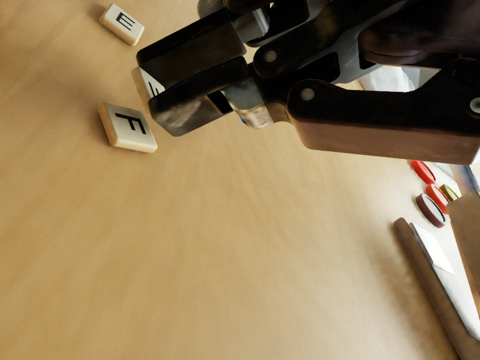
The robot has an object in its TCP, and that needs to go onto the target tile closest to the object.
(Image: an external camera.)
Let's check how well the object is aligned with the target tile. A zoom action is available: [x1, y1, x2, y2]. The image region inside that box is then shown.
[70, 20, 190, 140]
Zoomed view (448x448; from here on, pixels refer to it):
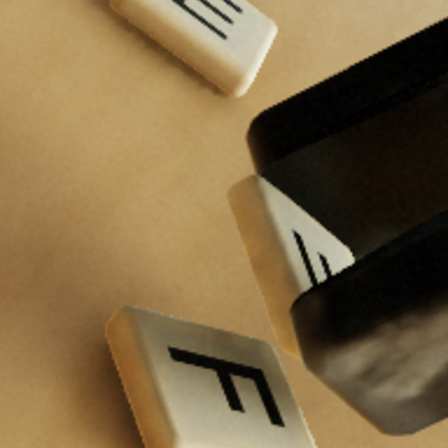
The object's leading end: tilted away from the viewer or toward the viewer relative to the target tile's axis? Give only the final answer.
Toward
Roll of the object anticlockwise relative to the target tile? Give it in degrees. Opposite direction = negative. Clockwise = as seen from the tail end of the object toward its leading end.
9
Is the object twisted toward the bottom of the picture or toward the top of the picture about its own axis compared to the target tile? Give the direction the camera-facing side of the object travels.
Down
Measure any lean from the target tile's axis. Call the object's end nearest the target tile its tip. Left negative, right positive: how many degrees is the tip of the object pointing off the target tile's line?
-20°
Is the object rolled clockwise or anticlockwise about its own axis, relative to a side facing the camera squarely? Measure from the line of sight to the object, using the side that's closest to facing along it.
Clockwise
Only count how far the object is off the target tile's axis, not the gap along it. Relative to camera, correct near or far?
Near
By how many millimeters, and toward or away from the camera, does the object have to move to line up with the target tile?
10 mm toward the camera.
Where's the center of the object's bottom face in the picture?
[296, 298]
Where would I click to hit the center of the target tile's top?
[227, 388]
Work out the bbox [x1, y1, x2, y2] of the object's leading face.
[218, 185, 370, 403]
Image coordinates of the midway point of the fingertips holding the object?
[318, 286]
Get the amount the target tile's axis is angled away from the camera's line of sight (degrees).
57
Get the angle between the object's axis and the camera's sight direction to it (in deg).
71
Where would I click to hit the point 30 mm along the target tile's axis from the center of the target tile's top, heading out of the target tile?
[408, 168]
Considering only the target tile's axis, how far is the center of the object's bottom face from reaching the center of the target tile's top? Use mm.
7 mm
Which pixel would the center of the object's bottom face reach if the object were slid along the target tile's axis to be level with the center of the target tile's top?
[258, 345]
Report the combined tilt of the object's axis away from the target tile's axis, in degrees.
22
